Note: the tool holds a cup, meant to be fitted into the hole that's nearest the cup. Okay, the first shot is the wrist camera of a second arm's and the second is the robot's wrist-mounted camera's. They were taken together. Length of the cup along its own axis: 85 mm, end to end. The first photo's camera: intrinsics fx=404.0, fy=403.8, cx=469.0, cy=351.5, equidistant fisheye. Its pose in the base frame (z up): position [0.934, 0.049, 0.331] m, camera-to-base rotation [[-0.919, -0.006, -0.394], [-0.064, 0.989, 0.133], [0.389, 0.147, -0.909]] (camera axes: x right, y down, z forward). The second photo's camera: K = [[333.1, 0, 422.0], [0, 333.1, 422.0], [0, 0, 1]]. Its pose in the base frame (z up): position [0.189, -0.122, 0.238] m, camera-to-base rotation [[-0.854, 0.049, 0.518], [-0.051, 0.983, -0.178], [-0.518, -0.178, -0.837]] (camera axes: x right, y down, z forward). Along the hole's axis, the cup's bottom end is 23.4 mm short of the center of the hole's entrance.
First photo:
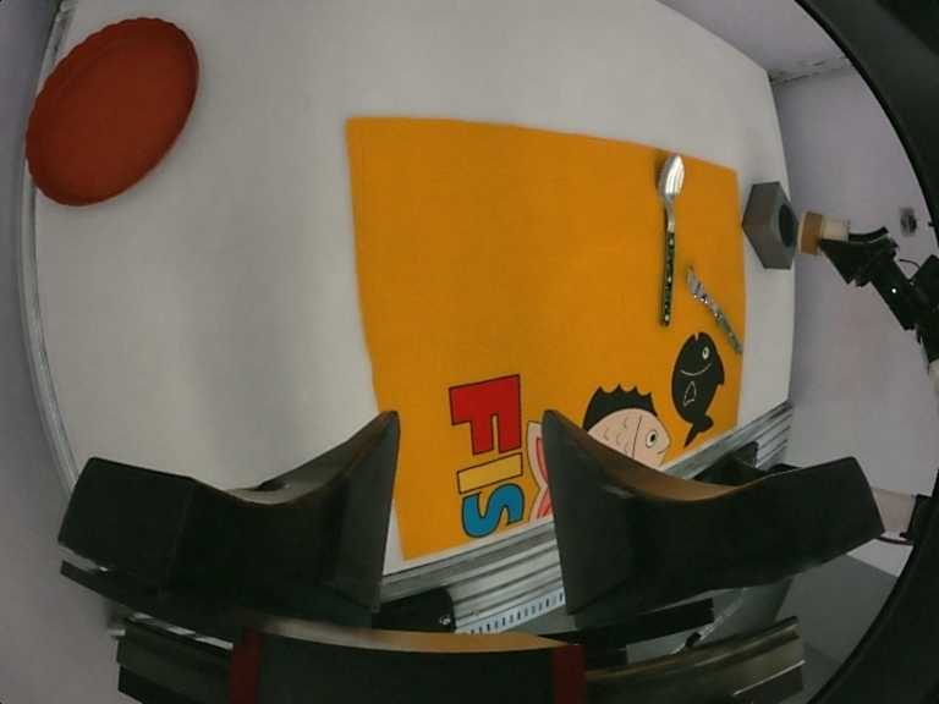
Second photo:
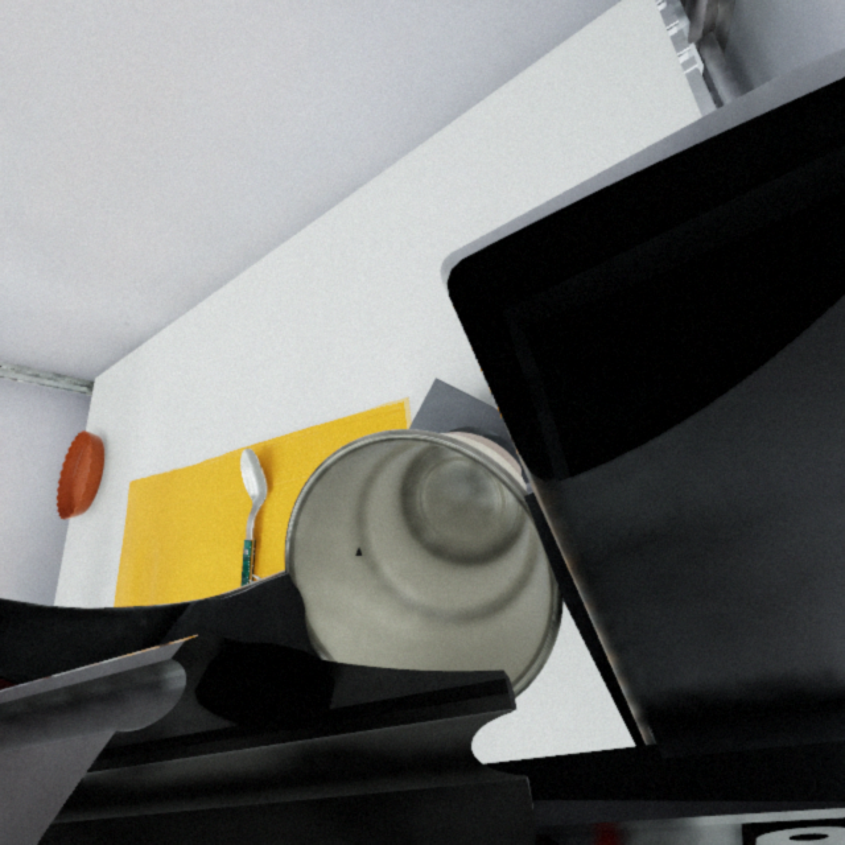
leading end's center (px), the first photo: [800, 229]
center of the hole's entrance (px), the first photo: [786, 225]
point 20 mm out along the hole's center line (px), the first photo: [797, 225]
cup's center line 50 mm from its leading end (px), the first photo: [827, 237]
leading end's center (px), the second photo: [460, 499]
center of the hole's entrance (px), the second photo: [465, 487]
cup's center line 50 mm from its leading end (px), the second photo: [437, 532]
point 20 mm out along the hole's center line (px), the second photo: [450, 486]
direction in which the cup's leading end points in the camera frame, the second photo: [0.28, -0.02, 0.96]
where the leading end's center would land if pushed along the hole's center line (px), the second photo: [478, 498]
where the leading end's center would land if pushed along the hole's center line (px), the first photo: [788, 230]
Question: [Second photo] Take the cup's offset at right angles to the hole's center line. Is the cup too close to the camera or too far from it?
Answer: Too close
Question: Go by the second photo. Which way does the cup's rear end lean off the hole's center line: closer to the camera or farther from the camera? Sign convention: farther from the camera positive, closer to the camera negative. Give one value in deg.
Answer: -14
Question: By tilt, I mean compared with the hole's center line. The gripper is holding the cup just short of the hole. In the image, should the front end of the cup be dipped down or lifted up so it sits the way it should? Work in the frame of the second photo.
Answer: down
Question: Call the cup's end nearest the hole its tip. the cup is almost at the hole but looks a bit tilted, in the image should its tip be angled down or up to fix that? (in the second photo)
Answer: its tip should be angled down.
